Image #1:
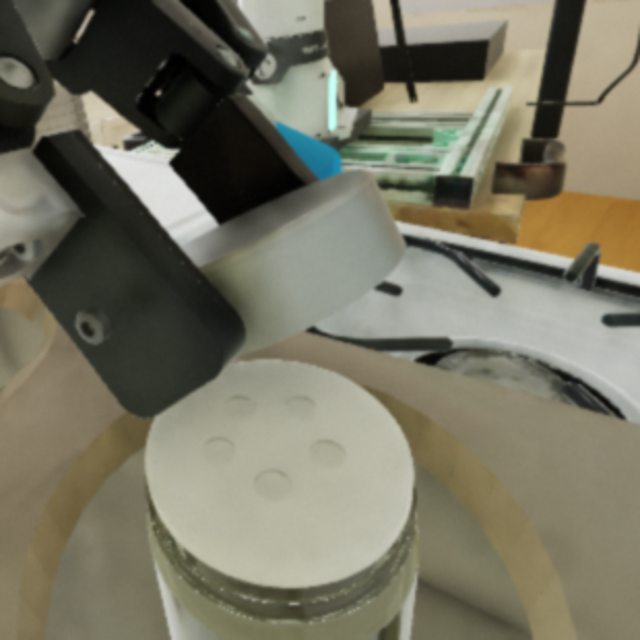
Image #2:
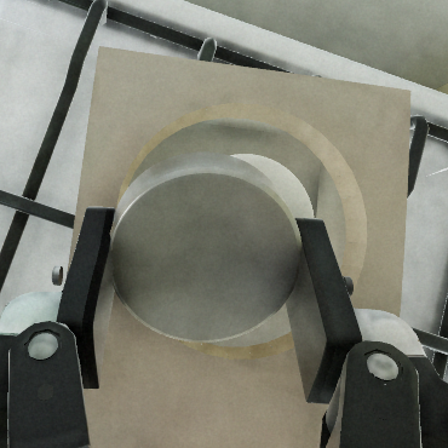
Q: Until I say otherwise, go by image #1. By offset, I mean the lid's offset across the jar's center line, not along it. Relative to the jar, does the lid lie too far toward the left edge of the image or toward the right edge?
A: It lies too far toward the right edge.

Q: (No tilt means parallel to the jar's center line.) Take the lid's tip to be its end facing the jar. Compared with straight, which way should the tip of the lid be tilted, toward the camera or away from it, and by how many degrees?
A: Away from the camera, 17°

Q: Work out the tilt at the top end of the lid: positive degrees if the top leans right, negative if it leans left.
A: -22°

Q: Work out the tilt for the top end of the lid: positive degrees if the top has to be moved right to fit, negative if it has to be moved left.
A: +22°

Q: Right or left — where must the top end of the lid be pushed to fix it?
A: It must be pushed to the right.

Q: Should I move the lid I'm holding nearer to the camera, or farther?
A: I should move it nearer.
